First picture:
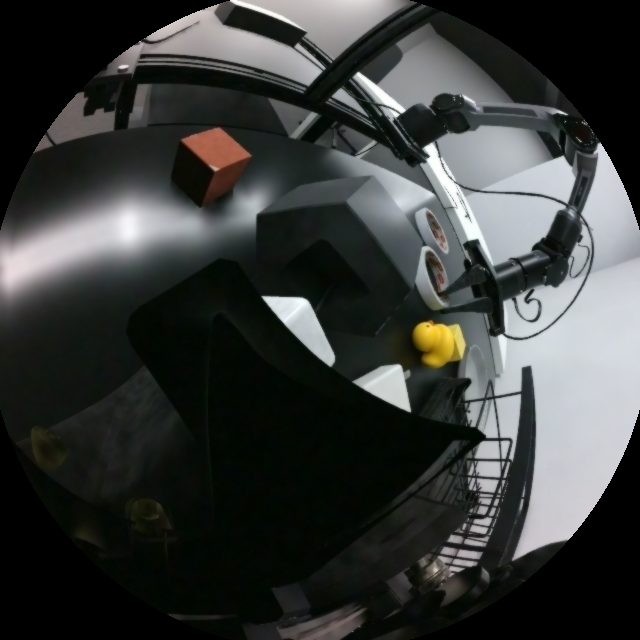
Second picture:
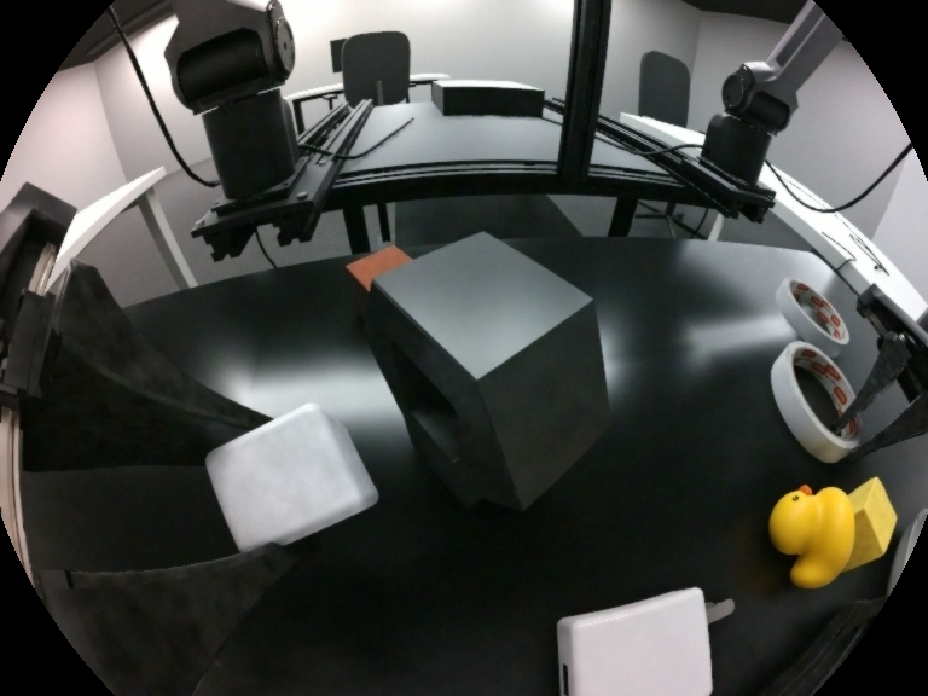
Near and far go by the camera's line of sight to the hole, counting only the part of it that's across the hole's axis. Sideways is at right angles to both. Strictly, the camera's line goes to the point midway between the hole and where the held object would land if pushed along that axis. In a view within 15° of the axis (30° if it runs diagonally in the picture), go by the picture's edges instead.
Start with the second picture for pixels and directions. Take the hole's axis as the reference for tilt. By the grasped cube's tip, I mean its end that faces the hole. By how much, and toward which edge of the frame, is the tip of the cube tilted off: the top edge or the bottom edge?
6° toward the bottom edge

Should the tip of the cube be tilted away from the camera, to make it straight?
Yes
